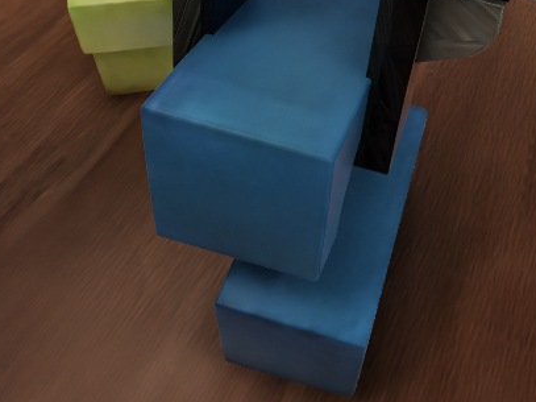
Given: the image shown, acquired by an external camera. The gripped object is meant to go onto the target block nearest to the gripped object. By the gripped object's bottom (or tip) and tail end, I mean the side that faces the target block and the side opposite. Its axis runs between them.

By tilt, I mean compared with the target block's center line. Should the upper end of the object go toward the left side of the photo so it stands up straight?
Yes
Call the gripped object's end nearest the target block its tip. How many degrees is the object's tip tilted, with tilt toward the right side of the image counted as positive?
-1.6°
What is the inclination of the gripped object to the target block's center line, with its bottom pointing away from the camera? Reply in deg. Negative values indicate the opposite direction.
-8.7
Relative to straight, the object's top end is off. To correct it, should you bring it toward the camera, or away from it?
toward
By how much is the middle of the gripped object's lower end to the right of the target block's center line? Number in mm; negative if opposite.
-9.1
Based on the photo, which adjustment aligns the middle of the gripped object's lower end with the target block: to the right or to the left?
right
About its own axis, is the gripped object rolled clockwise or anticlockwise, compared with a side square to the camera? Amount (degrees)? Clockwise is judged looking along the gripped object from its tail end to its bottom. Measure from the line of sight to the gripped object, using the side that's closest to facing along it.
16.6 degrees clockwise
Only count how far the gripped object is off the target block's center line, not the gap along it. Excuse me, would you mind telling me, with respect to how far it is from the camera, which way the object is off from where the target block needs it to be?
Too far from the camera
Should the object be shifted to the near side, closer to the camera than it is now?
Yes
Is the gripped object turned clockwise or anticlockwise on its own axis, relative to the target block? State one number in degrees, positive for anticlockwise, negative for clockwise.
-1.2
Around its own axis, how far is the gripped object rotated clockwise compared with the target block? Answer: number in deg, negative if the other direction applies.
1.2
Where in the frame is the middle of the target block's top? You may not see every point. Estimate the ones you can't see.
(337, 191)
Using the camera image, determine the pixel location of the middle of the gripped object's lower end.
(296, 148)
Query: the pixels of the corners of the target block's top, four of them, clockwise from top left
(315, 77), (430, 107), (367, 349), (209, 306)
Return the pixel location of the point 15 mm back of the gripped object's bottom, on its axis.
(300, 91)
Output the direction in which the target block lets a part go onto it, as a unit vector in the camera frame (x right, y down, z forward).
[-0.15, 0.65, 0.74]
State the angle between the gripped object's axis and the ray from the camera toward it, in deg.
46.8
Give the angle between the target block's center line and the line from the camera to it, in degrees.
34.5
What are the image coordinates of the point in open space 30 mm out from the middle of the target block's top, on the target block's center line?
(349, 92)
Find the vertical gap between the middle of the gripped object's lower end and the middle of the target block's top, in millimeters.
5.1
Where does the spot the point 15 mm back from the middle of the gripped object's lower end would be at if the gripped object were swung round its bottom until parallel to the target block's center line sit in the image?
(297, 98)
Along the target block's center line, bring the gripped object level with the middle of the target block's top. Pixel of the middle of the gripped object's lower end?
(295, 162)
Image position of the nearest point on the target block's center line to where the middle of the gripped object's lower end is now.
(339, 177)
